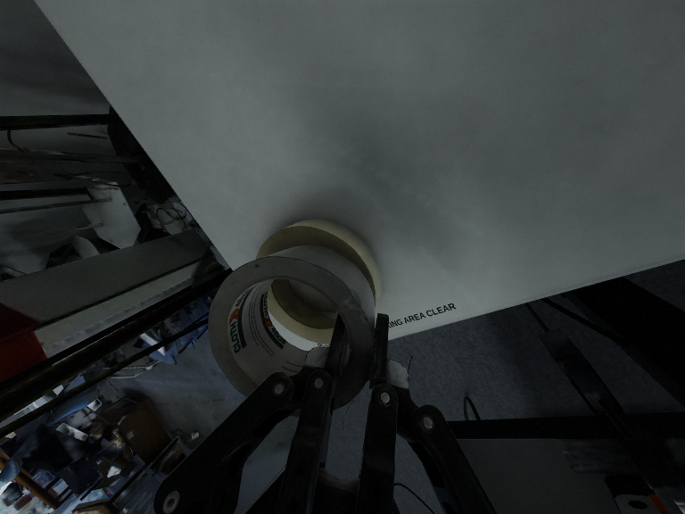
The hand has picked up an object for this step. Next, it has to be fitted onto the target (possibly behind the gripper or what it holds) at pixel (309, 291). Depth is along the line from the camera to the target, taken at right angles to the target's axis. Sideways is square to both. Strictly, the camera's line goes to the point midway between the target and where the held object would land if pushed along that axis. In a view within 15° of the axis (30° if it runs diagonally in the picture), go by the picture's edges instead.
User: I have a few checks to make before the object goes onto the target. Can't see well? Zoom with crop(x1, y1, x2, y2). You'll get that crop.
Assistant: crop(170, 140, 420, 390)
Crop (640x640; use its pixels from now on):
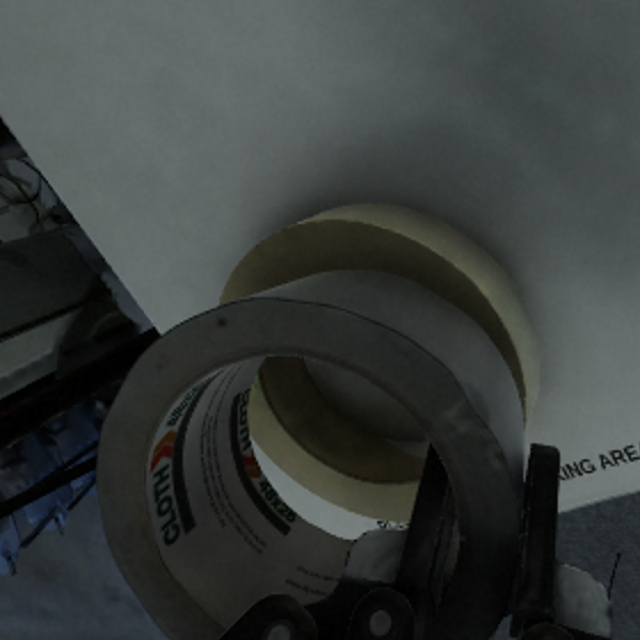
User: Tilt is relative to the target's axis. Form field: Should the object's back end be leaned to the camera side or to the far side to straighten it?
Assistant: The back end should be leaned 14.6° to the far side.
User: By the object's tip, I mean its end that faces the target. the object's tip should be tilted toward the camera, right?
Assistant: yes
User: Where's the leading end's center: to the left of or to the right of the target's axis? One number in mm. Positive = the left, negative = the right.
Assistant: -9.7
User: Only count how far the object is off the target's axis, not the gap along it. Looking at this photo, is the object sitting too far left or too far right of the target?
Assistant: It's sitting too far right.
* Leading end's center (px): (360,430)
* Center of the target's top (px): (357,387)
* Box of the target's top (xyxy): [213, 220, 526, 524]
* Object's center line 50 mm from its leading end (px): (293,519)
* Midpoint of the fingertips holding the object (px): (491,455)
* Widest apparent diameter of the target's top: 345 px
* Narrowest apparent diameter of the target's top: 268 px
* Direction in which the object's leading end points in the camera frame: [0.16, -0.17, 0.97]
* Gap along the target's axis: 16.2 mm
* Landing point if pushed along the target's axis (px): (381,403)
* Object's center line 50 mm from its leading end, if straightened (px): (267,551)
